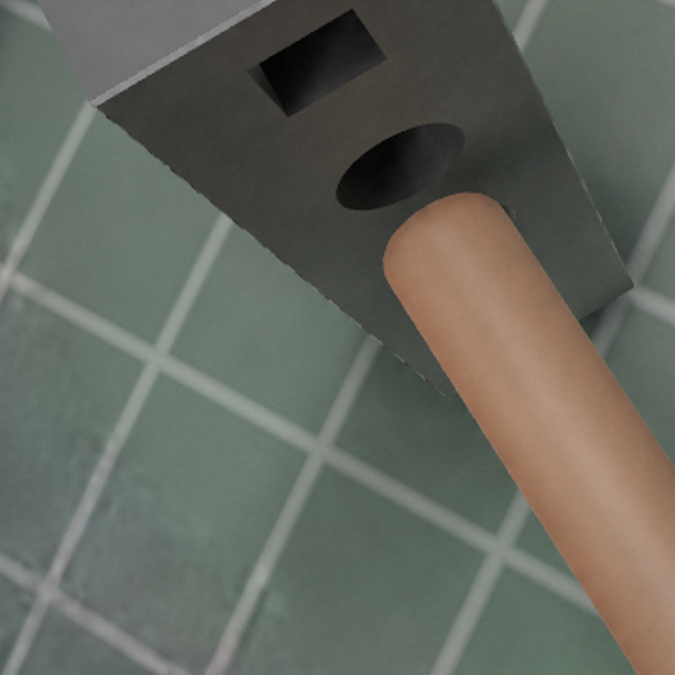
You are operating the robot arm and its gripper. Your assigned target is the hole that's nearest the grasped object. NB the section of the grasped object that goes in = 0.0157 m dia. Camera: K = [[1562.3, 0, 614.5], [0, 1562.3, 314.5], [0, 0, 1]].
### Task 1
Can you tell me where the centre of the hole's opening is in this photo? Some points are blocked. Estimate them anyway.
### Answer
(401, 167)

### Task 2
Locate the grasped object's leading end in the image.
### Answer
(430, 221)

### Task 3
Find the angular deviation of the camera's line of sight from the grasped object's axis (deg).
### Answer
68

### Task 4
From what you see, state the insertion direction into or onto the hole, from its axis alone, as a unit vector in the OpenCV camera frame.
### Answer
[-0.49, -0.82, 0.29]

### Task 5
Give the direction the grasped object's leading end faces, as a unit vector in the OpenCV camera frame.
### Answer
[-0.54, -0.80, 0.27]

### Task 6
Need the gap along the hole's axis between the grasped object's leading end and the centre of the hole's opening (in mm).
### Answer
6

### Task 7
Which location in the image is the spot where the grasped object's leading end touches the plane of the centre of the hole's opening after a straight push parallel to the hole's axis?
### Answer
(407, 181)

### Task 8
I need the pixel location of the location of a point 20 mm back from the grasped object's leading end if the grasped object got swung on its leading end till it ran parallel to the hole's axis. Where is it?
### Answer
(511, 364)

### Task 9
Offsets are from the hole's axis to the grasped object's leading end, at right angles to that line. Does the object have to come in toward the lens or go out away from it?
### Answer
in

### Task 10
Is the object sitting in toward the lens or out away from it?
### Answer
out

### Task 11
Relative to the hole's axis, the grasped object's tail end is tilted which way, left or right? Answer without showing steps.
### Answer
Right

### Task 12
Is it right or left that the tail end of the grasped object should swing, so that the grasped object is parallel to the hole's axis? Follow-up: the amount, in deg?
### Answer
3° left
